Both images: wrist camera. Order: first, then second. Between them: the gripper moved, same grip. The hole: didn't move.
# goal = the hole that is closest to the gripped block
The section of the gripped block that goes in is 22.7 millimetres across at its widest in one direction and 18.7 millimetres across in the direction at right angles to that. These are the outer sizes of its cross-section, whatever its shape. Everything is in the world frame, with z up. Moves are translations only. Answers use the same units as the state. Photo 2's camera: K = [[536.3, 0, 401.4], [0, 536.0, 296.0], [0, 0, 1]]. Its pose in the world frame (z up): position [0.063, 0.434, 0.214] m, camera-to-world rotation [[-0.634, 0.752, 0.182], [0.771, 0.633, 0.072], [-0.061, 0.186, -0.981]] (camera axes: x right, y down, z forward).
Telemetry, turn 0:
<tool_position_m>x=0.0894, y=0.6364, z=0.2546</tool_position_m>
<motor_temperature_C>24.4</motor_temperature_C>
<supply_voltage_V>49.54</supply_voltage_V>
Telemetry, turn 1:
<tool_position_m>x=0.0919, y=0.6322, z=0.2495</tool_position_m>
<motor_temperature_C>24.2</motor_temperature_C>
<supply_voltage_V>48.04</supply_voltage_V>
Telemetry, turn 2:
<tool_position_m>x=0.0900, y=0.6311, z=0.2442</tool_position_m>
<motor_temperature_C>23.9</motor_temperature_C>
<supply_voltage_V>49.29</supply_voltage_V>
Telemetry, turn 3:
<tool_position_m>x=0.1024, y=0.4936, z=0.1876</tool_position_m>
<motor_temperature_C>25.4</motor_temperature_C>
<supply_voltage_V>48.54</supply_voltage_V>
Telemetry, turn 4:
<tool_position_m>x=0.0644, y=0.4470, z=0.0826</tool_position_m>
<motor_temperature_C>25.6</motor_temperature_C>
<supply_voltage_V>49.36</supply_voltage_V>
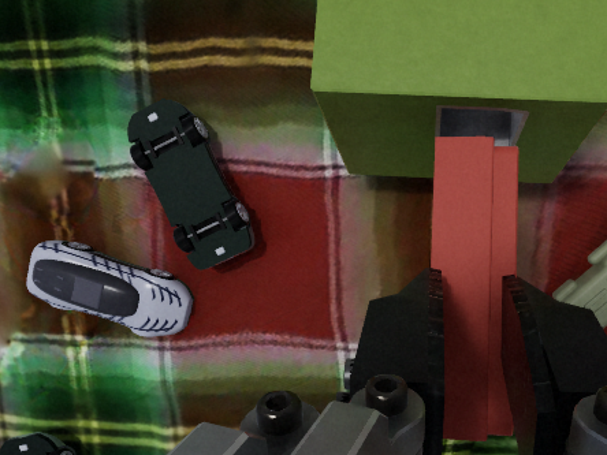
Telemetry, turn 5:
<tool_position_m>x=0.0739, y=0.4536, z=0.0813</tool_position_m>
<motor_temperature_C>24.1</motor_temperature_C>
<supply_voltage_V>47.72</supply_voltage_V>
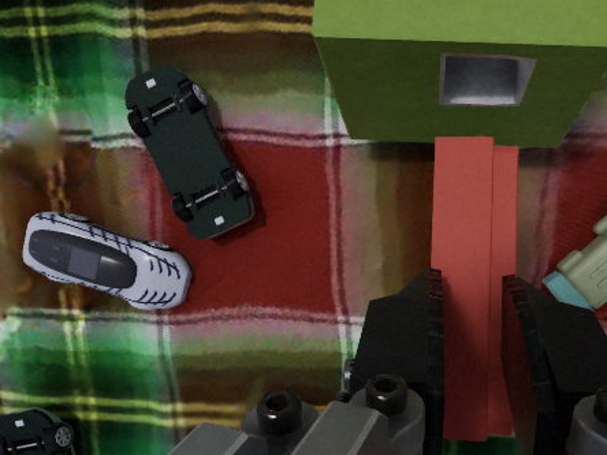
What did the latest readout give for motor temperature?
24.1 C
